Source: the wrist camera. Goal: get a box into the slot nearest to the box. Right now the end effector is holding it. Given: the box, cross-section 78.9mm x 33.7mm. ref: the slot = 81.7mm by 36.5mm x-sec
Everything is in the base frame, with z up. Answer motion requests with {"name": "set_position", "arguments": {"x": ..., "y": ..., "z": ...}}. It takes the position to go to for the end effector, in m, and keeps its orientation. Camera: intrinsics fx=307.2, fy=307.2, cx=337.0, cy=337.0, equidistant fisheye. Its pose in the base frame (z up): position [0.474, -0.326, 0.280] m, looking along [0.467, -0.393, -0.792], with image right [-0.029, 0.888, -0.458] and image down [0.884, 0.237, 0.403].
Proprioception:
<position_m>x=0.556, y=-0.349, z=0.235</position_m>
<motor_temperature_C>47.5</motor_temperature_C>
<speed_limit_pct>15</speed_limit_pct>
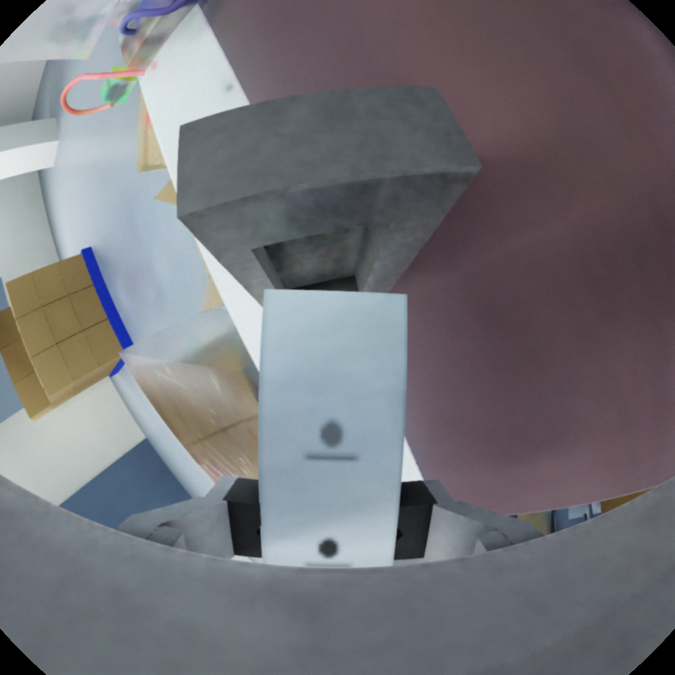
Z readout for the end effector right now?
0.235 m

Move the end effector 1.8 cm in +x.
{"name": "set_position", "arguments": {"x": 0.574, "y": -0.349, "z": 0.235}}
